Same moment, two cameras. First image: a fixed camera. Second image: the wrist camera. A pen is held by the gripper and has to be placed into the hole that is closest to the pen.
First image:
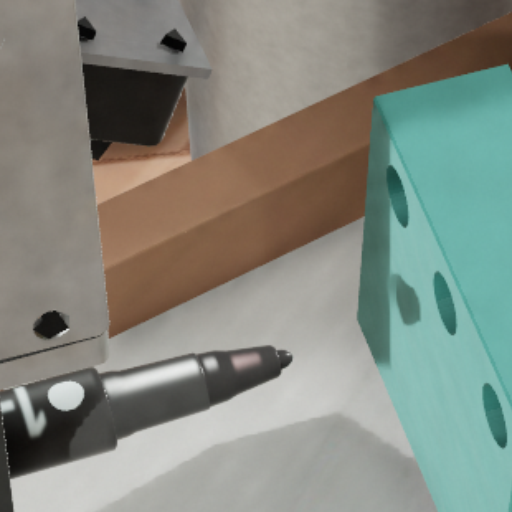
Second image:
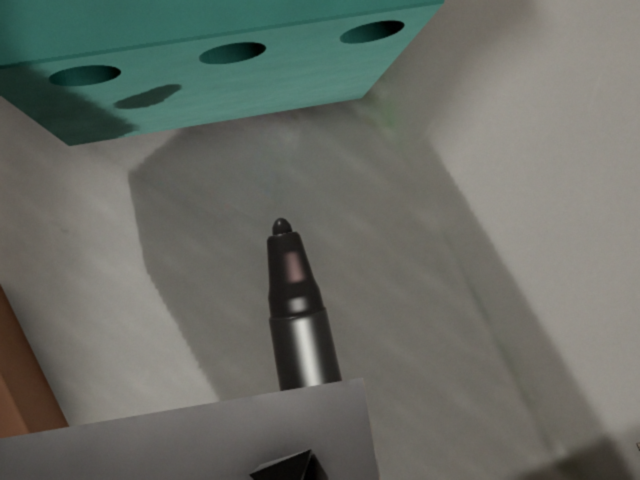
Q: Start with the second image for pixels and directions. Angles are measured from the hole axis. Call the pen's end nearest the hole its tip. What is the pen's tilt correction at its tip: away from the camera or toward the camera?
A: The tip needs 1.8° away from the camera.
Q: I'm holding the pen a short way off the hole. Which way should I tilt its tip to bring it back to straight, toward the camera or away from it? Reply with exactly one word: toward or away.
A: away
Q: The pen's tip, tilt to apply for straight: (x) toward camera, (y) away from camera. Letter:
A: y
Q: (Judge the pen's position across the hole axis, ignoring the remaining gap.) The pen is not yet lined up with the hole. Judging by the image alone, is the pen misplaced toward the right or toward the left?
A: Toward the right
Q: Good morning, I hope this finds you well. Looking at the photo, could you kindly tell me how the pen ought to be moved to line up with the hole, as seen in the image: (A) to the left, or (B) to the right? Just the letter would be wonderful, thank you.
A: A
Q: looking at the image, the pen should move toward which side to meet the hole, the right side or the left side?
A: the left side
